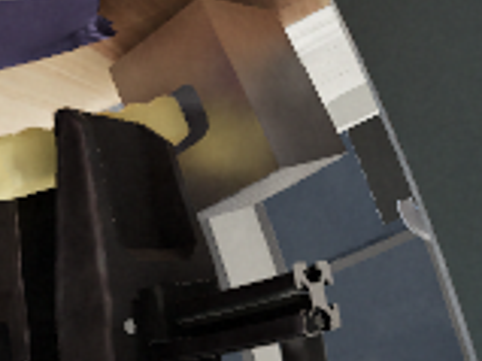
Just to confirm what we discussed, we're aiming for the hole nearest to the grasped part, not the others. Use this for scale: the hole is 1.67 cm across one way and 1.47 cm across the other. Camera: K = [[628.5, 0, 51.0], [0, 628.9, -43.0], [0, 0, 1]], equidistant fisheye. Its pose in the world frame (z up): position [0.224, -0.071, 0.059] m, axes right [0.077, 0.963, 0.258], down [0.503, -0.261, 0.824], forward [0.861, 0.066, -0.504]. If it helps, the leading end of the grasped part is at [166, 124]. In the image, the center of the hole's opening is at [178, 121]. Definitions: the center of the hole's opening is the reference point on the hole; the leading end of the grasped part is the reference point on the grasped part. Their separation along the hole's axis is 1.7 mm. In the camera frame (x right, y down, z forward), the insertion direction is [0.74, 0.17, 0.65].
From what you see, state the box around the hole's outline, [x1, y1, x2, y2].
[148, 84, 208, 157]
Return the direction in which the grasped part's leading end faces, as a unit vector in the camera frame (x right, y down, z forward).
[0.72, 0.04, 0.69]
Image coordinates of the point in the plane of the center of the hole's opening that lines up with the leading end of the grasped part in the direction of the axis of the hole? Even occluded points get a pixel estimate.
[170, 124]
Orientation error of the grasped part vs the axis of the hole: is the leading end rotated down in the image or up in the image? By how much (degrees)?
up, 7.8°
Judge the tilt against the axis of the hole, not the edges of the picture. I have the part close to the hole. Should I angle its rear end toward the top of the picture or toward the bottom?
Top
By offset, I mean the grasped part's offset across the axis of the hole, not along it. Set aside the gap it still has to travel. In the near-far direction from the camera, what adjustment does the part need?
Move it nearer the camera.
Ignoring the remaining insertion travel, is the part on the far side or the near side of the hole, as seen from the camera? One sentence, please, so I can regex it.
It is on the far side.
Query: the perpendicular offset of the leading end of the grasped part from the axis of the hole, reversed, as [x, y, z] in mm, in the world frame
[-1.7, 1.7, 0.3]
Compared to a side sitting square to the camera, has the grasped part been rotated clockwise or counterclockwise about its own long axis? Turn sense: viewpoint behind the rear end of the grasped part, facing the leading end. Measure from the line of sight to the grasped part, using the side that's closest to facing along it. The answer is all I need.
counterclockwise
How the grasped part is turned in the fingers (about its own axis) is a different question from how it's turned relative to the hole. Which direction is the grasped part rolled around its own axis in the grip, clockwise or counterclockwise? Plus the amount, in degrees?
counterclockwise, 3.6°
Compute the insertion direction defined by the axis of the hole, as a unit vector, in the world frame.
[0.70, 0.71, 0.00]
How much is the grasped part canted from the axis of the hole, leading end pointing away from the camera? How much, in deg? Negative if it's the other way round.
1.0
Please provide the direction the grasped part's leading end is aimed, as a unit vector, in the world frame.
[0.67, 0.73, -0.13]
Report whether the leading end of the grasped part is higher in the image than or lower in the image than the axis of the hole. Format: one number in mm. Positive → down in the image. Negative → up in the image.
1
